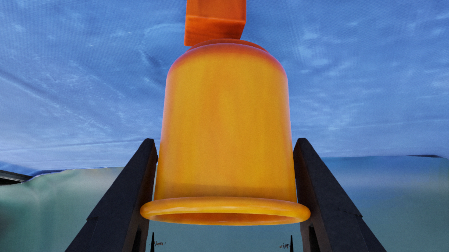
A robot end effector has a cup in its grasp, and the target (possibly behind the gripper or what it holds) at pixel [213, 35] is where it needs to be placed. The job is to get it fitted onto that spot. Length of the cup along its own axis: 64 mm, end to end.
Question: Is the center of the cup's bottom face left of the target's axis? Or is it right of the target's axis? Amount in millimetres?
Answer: right, 6.5 mm

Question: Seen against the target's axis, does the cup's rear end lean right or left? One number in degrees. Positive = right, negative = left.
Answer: 0.5

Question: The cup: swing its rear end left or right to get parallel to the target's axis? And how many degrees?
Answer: left, 0.5°

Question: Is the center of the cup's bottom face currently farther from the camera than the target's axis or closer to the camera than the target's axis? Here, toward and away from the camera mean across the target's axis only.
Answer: closer

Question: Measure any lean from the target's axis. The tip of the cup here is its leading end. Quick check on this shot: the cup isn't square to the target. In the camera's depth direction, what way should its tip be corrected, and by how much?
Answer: Toward the camera, 1.7°
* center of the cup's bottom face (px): (227, 63)
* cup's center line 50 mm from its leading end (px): (225, 181)
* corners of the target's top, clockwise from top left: (185, 15), (247, 22), (236, 51), (183, 46)
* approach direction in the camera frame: [0.02, -0.95, 0.30]
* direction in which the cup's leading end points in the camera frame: [0.02, -0.94, 0.33]
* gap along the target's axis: 16.2 mm
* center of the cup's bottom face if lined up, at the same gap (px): (211, 67)
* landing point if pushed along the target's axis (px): (228, 30)
